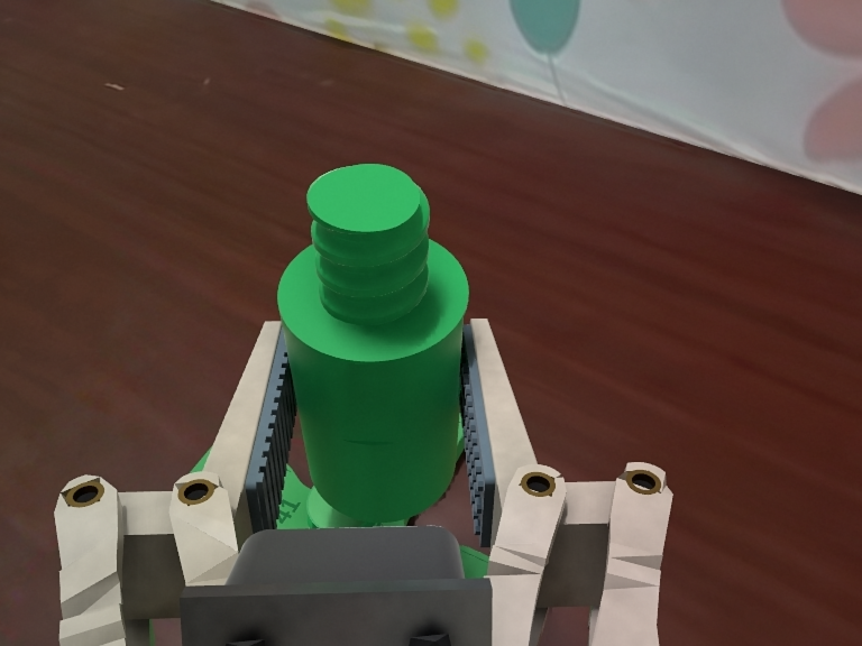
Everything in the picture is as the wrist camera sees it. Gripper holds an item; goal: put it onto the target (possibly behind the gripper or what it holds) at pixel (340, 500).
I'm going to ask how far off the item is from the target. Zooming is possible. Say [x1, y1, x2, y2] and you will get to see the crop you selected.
[130, 230, 540, 640]
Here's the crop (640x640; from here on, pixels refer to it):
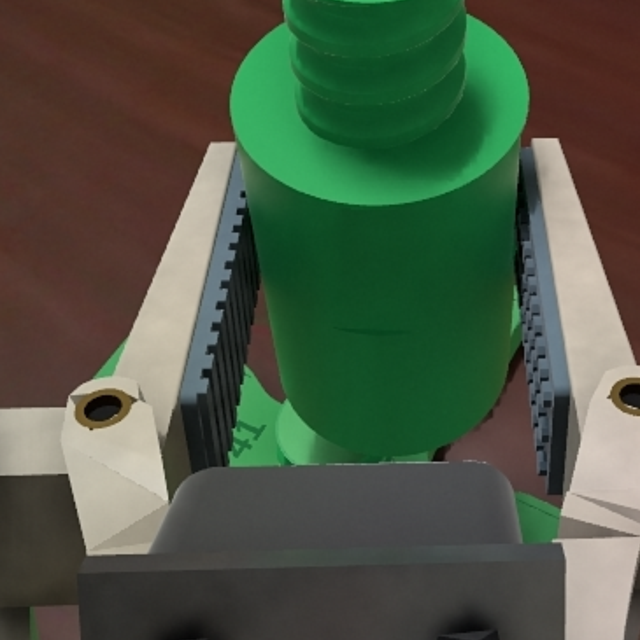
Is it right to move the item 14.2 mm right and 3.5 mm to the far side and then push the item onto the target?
No. That move goes the wrong way. Shift the item 14.2 mm left and 3.5 mm to the far side. Then push it straight on.
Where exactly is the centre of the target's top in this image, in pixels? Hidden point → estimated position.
(329, 422)
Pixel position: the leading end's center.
(394, 352)
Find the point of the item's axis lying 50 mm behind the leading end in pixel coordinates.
(384, 171)
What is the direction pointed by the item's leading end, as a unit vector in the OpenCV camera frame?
[-0.02, 0.68, 0.73]
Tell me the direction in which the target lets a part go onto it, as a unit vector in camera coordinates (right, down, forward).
[0.01, 0.68, 0.73]
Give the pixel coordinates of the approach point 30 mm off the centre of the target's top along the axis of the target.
(313, 338)
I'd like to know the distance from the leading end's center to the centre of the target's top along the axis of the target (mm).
26.4 mm
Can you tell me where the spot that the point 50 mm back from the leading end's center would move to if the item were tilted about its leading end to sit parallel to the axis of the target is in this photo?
(375, 170)
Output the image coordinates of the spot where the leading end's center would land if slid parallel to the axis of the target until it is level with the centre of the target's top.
(402, 425)
